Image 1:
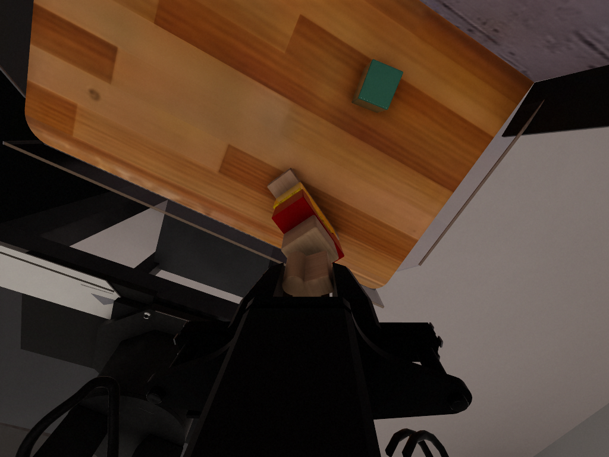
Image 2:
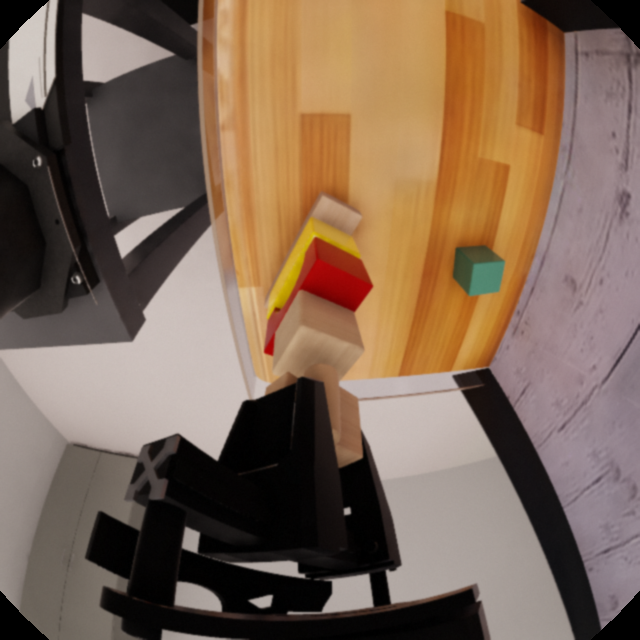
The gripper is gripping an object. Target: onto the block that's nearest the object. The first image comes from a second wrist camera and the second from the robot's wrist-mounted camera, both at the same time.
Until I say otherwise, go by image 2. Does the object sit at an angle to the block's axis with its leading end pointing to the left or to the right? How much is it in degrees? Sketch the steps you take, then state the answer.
Leading end at (312, 392)
10 mm back along its center line: (311, 414)
If it were straight, that would be at (313, 414)
The difference has a component of 2.3 px to the left
At about 2.88 px/mm, that's 2.3 / 2.88 = 0.8 mm
Its back end leans asin(0.8 / 10) = 5° that way, so its leading end points to the right
=> Right, 5°

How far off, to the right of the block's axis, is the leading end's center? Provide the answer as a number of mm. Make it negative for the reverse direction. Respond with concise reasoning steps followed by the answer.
Leading end at (312, 392), block at (317, 364)
Gap along the axis ≈ 14.7 mm
Pushed straight on, it lands at (311, 364)
Its miss has a component of 6.5 px to the left
Scale that way ≈ 2.46 px/mm
Offset = 6.5 / 2.46 = 2.6 mm
=> -2.6
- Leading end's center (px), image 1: (309, 269)
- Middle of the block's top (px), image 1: (310, 255)
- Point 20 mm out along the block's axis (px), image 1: (311, 270)
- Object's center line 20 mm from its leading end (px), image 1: (308, 290)
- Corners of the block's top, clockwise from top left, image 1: (279, 250), (316, 226), (339, 259), (304, 280)
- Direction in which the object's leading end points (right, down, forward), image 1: [0.04, -0.42, 0.91]
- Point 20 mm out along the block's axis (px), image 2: (320, 403)
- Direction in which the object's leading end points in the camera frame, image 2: [0.02, -0.58, 0.81]
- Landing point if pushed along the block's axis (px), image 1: (308, 258)
